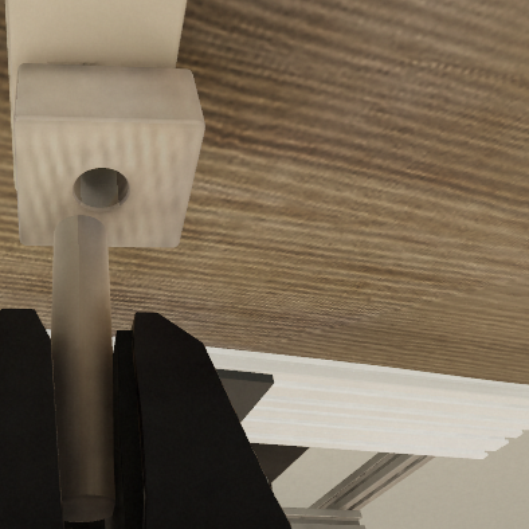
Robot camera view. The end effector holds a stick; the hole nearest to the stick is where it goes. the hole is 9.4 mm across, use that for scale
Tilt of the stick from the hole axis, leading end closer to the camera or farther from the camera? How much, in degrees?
1° closer
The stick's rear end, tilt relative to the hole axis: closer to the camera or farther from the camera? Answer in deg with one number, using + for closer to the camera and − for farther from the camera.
-1
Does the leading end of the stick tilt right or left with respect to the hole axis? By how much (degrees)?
0°
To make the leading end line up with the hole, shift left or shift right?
right
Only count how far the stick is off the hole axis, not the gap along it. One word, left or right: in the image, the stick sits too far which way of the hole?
left
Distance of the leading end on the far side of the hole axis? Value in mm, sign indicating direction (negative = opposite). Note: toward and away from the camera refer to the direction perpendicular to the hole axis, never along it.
5
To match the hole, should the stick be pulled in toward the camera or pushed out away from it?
Pulled in
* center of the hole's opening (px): [101, 191]
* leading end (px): [80, 232]
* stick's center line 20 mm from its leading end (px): [81, 327]
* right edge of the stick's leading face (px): [107, 232]
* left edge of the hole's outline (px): [73, 192]
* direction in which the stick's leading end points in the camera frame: [-0.06, -0.76, 0.65]
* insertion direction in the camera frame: [-0.06, -0.75, 0.65]
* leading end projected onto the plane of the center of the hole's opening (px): [80, 212]
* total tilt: 1°
